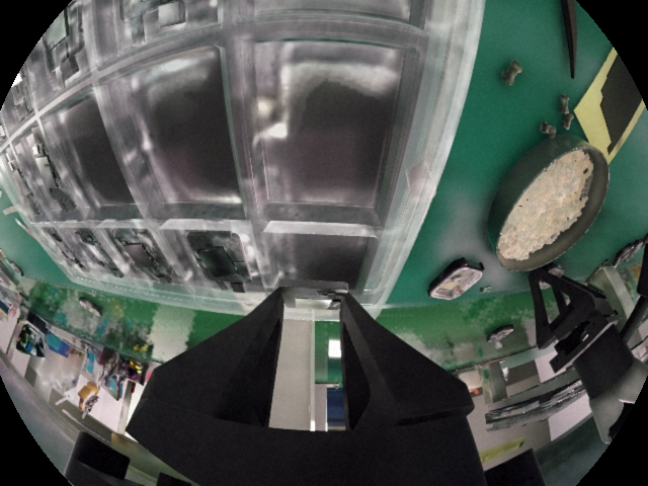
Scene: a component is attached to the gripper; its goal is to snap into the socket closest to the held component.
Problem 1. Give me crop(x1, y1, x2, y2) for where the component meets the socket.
crop(210, 130, 460, 380)
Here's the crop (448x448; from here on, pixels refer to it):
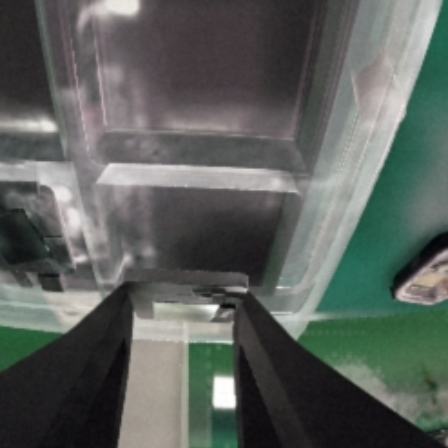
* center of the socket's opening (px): (195, 272)
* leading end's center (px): (185, 294)
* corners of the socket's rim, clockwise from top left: (96, 184), (304, 193), (259, 327), (123, 322)
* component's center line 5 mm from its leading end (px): (184, 312)
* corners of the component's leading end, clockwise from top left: (121, 266), (249, 272), (232, 313), (138, 308)
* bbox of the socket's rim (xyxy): [96, 184, 304, 327]
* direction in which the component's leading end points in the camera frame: [0.03, -0.88, 0.48]
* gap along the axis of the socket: 5.7 mm
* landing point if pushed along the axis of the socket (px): (185, 276)
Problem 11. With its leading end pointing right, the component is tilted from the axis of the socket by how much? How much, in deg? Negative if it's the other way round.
+1
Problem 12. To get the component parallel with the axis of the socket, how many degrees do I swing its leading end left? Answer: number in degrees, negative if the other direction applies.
+1
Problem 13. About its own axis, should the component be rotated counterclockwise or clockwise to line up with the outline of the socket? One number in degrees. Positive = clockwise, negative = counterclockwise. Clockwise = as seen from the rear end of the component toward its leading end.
0
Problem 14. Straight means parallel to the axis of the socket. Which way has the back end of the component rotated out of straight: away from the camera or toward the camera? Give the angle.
Away from the camera, 14°
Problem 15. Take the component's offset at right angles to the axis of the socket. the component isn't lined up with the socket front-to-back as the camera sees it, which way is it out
back, away from the camera
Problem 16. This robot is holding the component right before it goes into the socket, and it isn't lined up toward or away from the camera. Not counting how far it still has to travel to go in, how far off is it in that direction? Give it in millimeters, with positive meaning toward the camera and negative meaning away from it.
-1.8 mm
